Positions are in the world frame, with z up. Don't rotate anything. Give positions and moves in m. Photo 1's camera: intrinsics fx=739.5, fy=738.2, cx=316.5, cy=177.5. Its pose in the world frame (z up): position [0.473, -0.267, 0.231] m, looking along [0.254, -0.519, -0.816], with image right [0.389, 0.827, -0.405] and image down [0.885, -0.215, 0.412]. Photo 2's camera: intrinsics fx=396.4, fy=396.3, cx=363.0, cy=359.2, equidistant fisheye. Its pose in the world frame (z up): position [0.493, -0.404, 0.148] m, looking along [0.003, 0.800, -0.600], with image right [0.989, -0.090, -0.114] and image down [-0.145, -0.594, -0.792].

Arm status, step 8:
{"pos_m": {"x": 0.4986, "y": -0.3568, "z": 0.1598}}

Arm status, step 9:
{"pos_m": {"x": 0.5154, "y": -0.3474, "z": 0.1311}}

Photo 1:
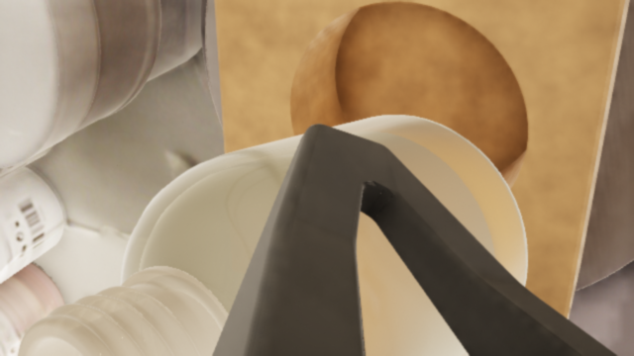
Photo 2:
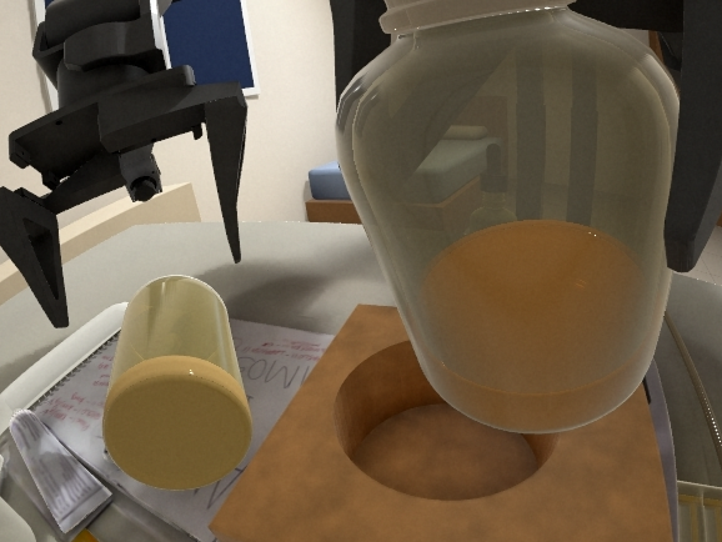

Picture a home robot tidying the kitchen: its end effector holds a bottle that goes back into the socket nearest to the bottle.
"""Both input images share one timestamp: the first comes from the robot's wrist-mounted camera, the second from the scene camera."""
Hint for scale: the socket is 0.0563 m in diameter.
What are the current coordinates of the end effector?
{"x": 0.5154, "y": -0.3474, "z": 0.1311}
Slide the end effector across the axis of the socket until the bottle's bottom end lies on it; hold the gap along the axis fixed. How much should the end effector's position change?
{"x": -0.0207, "y": -0.0001, "z": 0.0000}
